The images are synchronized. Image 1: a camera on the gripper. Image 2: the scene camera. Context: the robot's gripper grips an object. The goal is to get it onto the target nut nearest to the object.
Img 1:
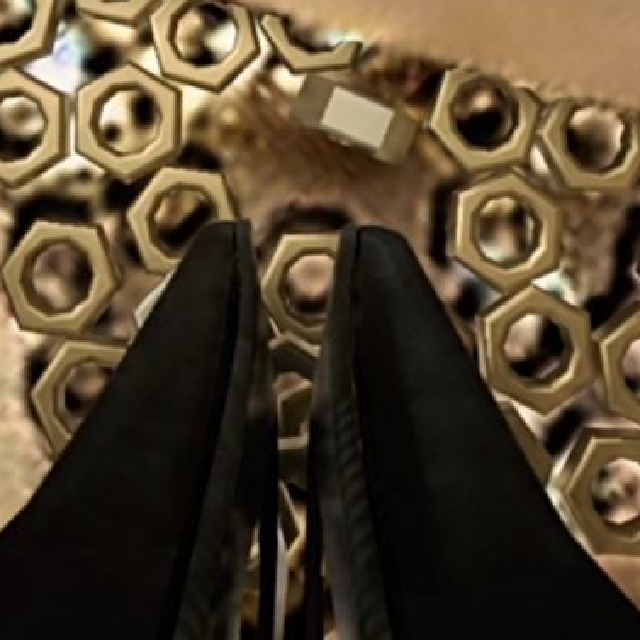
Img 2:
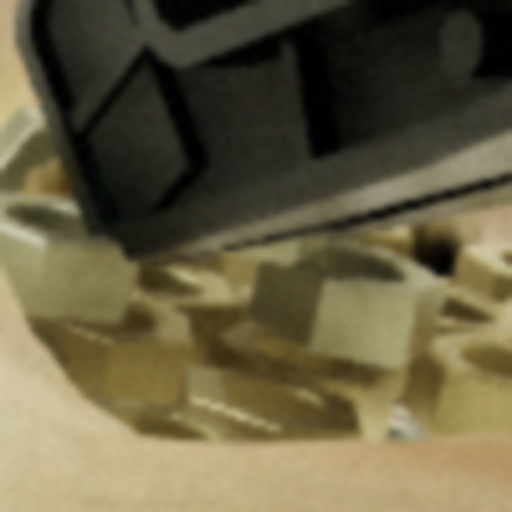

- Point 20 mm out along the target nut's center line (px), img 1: (229, 610)
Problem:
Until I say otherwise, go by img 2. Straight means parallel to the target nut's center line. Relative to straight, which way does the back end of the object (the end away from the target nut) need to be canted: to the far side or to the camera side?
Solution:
Far side
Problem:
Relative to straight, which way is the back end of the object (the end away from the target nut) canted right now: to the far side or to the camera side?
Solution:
Camera side
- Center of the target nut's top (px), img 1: (236, 526)
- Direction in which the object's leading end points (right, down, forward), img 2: [-0.25, 0.91, 0.33]
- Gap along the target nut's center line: 4.7 mm
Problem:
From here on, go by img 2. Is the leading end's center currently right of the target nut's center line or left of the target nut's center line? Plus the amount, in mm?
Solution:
Left, 3.6 mm
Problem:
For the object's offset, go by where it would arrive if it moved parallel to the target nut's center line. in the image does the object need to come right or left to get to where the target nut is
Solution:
right
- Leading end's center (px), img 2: (232, 231)
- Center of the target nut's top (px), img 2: (274, 396)
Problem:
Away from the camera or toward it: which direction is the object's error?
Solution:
Away from the camera.
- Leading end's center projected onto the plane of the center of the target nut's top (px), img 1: (286, 389)
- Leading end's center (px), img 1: (287, 400)
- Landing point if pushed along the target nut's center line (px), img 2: (210, 326)
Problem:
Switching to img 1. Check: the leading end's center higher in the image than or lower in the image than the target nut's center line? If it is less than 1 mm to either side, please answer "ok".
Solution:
Higher
